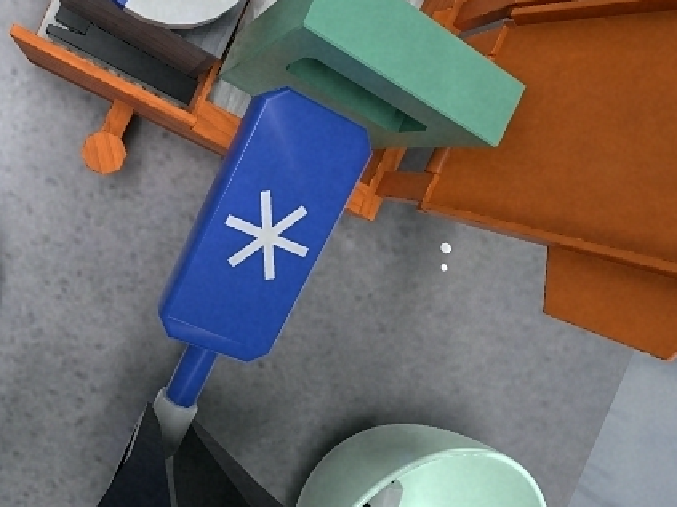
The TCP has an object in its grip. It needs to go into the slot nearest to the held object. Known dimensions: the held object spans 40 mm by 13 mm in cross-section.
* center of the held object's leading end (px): (321, 107)
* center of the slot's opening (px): (355, 98)
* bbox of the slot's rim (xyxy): [281, 54, 432, 132]
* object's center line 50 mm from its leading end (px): (250, 253)
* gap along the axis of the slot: 7.1 mm
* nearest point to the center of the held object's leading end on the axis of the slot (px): (345, 119)
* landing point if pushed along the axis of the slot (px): (331, 86)
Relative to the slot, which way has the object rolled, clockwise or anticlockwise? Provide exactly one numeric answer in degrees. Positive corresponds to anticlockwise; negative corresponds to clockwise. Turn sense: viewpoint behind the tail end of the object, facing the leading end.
2
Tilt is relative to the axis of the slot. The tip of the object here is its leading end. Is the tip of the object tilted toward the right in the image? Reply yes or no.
yes
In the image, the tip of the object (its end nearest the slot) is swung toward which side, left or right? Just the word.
right
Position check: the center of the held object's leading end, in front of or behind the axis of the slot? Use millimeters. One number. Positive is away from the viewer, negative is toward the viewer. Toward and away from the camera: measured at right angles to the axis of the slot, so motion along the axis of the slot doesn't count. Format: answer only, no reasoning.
-2.3
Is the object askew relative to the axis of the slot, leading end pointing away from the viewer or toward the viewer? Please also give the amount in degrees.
toward, 6°
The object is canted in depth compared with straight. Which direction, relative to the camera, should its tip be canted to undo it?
Away from the camera
